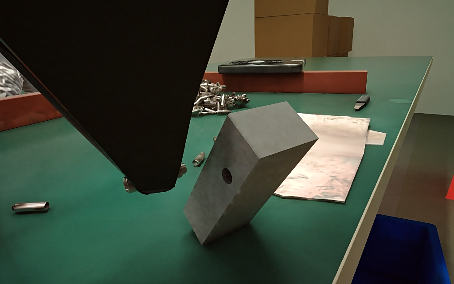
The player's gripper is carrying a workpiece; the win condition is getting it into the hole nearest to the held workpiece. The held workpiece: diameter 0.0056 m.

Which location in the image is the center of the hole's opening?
(226, 176)
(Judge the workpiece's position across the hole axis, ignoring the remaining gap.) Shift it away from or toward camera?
Away
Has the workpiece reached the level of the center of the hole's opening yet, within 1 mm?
No
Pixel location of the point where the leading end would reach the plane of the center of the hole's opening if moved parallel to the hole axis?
(226, 155)
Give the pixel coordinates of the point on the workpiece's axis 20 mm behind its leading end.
(129, 184)
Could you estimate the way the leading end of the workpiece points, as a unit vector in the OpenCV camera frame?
[0.81, -0.22, 0.55]
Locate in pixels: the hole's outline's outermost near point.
(231, 174)
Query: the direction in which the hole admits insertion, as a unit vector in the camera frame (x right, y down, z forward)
[0.79, -0.22, 0.57]
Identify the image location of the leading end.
(184, 168)
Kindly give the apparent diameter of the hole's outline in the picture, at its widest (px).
17 px
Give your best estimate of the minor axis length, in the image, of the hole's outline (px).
9 px
